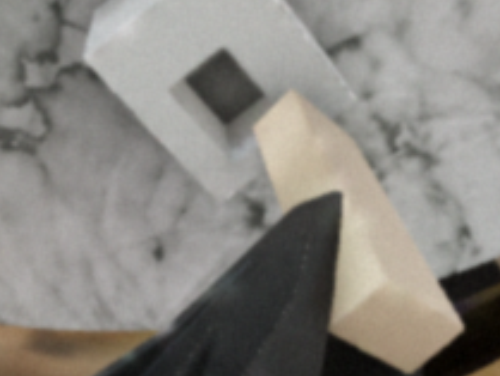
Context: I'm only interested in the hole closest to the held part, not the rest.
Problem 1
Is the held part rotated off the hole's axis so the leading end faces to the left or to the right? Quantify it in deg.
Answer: Left, 1 degree

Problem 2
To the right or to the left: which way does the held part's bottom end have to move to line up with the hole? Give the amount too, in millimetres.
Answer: Left, 16.7 mm

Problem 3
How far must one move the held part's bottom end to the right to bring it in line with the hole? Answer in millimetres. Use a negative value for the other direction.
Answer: -16.7

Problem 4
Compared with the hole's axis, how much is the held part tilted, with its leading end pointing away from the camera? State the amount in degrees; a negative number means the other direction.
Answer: -4

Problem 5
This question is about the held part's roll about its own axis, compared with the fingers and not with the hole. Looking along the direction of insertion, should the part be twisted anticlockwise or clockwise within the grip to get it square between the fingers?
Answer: clockwise

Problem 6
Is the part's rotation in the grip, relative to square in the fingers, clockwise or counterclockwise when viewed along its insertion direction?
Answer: Counterclockwise

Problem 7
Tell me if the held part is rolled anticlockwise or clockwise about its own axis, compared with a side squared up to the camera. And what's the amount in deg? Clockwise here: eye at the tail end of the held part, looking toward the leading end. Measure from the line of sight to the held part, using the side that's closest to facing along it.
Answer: Anticlockwise, 22 degrees

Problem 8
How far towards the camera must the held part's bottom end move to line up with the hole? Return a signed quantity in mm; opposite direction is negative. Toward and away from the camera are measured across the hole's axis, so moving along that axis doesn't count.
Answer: +8.6

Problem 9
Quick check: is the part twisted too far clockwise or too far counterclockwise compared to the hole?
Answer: counterclockwise
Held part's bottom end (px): (303, 133)
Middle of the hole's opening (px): (228, 106)
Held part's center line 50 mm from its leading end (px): (359, 249)
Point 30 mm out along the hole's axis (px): (242, 157)
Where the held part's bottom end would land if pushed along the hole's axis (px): (294, 112)
